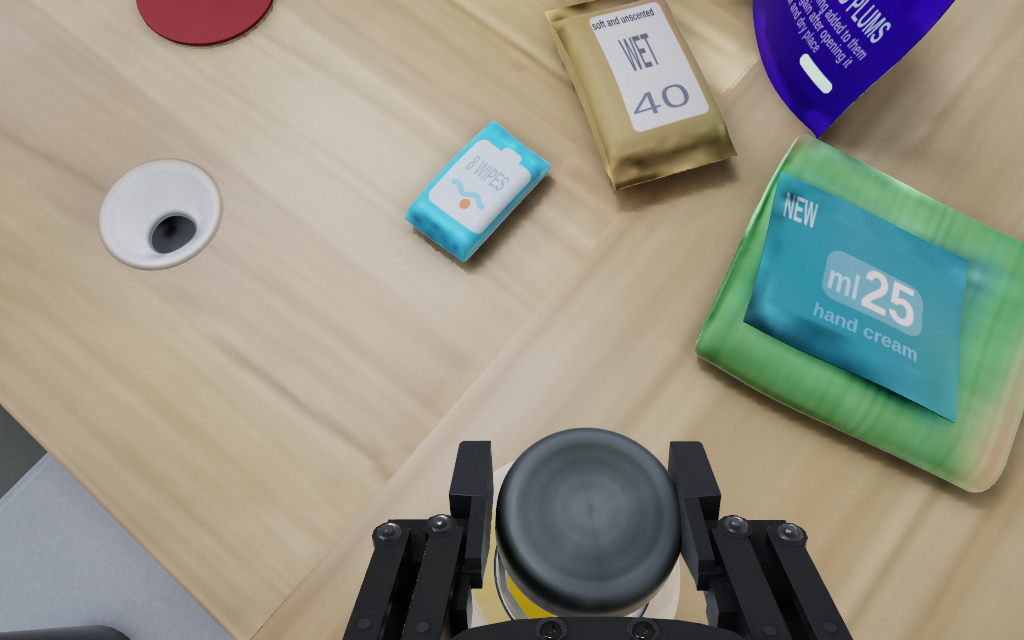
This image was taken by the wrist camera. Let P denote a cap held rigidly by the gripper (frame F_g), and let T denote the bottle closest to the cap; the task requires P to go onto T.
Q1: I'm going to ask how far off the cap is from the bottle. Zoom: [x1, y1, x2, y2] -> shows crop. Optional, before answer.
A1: [340, 300, 680, 640]
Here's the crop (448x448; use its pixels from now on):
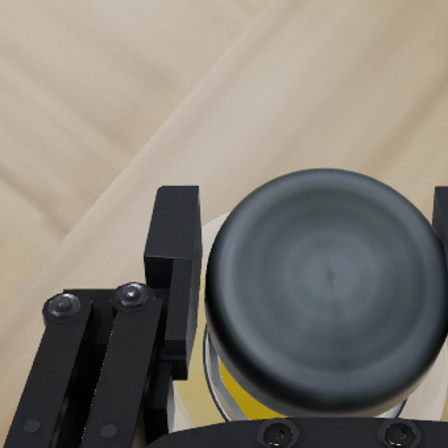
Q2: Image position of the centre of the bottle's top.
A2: (303, 344)
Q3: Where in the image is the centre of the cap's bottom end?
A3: (324, 300)
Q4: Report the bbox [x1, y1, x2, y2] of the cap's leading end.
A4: [204, 188, 444, 426]
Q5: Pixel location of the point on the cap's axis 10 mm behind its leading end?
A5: (329, 281)
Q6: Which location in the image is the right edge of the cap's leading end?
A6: (444, 300)
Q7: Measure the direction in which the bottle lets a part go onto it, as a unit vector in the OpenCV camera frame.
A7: [-0.01, 0.32, 0.95]
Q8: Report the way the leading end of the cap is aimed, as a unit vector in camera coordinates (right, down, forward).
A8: [0.00, 0.53, 0.84]
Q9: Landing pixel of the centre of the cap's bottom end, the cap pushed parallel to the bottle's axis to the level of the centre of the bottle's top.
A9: (317, 305)
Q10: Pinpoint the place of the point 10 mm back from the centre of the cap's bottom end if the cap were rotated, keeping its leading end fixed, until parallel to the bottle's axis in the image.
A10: (330, 295)
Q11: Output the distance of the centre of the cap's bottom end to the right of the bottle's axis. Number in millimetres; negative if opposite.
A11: 2.7
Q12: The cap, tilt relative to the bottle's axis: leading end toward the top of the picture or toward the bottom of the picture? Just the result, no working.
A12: down
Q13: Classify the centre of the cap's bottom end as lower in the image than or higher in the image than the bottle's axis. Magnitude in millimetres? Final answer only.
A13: higher, 6.9 mm
